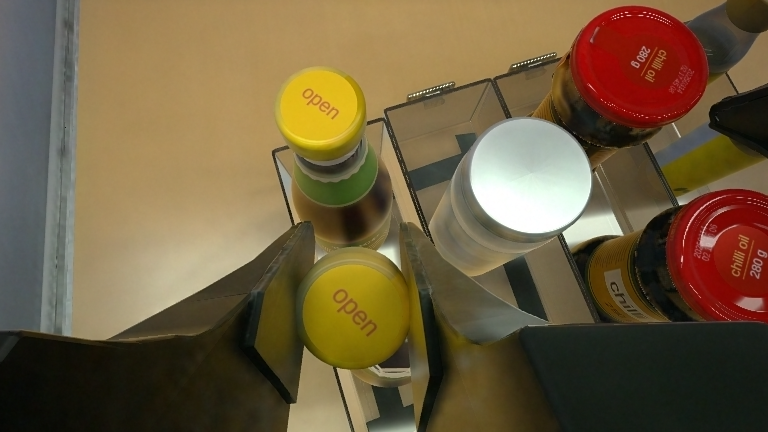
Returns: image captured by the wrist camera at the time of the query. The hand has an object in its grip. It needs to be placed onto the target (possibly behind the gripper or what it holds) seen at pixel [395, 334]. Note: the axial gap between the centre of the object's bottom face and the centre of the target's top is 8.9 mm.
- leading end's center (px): [354, 300]
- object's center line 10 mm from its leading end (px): [353, 310]
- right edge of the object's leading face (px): [409, 300]
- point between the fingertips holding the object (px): [355, 219]
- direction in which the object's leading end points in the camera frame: [-0.02, -0.08, 1.00]
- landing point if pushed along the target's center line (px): [356, 302]
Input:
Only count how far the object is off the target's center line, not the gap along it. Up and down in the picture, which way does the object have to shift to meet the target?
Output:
Down
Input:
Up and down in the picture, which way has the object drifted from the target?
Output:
Up
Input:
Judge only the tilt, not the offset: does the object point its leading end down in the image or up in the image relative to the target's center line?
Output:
up
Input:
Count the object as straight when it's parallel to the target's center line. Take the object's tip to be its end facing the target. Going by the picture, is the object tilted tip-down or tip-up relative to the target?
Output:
tip-up
